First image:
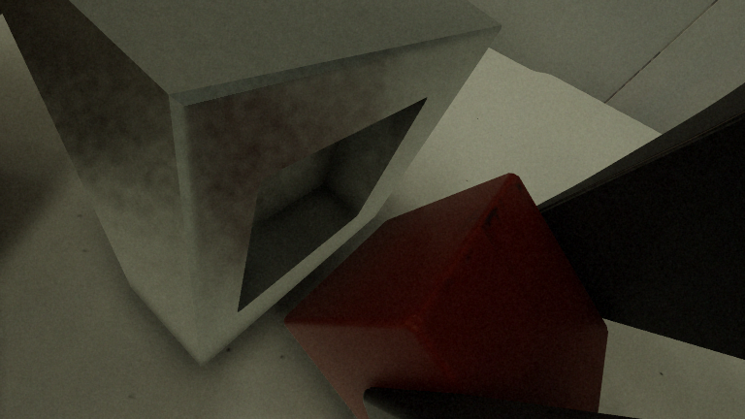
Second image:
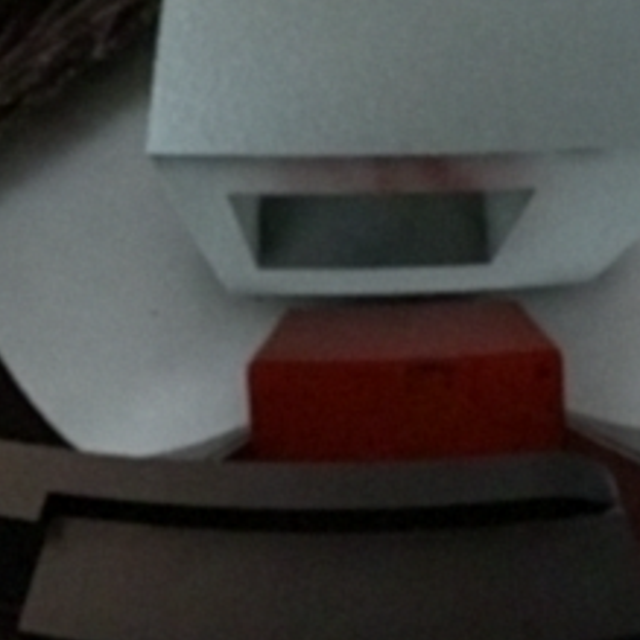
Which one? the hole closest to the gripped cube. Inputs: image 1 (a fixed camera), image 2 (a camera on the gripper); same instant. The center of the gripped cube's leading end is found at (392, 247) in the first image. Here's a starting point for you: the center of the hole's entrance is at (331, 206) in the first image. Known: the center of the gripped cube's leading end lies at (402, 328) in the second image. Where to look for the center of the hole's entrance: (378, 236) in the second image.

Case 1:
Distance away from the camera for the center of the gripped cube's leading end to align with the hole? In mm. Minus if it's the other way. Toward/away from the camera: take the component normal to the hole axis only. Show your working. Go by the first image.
The first image: leading end at (392, 247), hole at (331, 206)
The second image: leading end at (402, 328), hole at (378, 236)
Let g be the gap along the axis, d the offset away from the first image's camera, and s the offset downward in the first image
s ≈ -2.7 mm
In the first image it looks 18.1 mm out along the axis: 0.97 g + 0.26 d = 18.1
In the second image it looks 3.9 mm across the axis (right is positive): 0.61 d - 0.79 s = 3.9
Solving: g = 17.9 mm, d = 2.9 mm
Answer: -2.9

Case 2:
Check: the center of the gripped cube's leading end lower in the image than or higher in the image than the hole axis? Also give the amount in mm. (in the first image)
higher, 2.7 mm

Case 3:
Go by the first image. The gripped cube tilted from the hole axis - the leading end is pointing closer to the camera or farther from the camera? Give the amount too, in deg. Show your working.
If it were straight, the gripped cube would be seen about 89° from end-on
It's seen about 106° from end-on
Its tail end leans 106 - 89 = 17° farther from the camera, so its leading end points closer to the camera
Answer: closer, 17°
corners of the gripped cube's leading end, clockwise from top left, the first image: (279, 320), (386, 219), (516, 168), (411, 323)
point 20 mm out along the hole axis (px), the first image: (391, 261)
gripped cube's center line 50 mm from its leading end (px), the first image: (493, 394)
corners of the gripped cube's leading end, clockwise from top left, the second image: (284, 307), (518, 297), (565, 349), (243, 363)
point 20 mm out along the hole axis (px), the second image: (382, 339)
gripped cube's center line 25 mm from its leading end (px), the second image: (408, 452)
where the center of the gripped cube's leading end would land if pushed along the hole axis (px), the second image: (398, 237)
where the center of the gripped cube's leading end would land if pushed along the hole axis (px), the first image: (341, 200)
